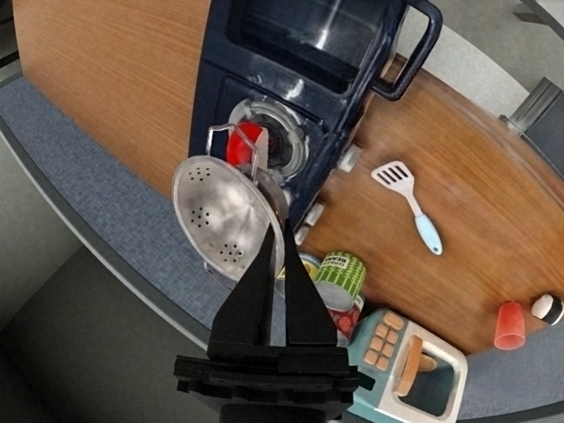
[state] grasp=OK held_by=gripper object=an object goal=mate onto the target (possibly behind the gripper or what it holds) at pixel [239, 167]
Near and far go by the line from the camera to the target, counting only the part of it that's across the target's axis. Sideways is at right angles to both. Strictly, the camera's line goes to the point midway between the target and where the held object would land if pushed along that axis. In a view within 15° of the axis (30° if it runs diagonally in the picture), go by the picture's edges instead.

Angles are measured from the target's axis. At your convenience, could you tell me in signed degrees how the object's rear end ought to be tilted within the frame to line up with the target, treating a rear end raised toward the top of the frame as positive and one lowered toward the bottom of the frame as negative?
-8°

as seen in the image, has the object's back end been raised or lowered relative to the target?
it's been raised.

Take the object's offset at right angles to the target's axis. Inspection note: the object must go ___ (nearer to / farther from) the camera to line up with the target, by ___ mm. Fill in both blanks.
Farther from, 12.7 mm

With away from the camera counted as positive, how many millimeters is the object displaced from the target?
-12.7 mm

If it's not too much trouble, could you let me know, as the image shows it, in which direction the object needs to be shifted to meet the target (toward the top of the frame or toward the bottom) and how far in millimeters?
Toward the top of the frame, 27.0 mm

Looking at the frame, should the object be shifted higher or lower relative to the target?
Higher

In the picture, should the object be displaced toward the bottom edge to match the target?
No
